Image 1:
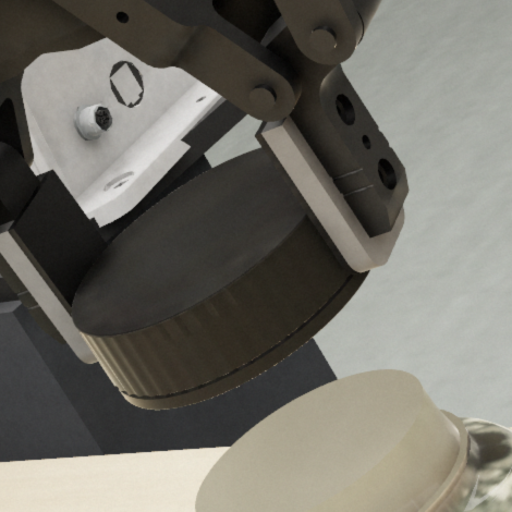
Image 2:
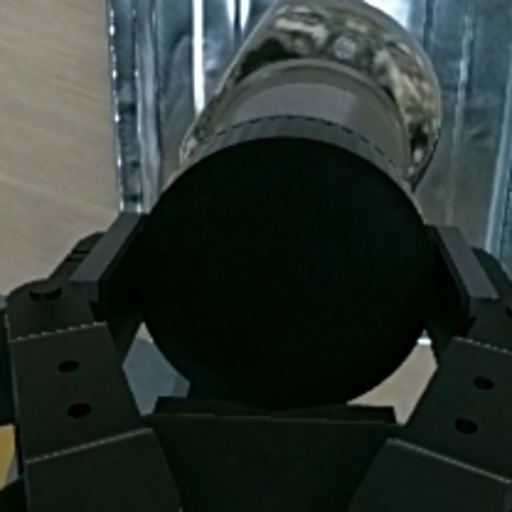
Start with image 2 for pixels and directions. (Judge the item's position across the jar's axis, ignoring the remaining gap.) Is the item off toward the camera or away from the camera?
away from the camera
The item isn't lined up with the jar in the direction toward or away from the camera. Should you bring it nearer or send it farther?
Nearer
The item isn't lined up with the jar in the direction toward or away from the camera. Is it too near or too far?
Too far
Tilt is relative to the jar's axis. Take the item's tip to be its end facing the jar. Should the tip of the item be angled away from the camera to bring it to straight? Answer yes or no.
no
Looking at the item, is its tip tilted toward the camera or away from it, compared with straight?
away
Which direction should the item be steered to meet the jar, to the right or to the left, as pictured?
It should be steered to the right.
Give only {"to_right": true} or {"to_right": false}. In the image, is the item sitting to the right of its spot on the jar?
{"to_right": false}
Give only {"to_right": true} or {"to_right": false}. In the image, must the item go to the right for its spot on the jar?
{"to_right": true}
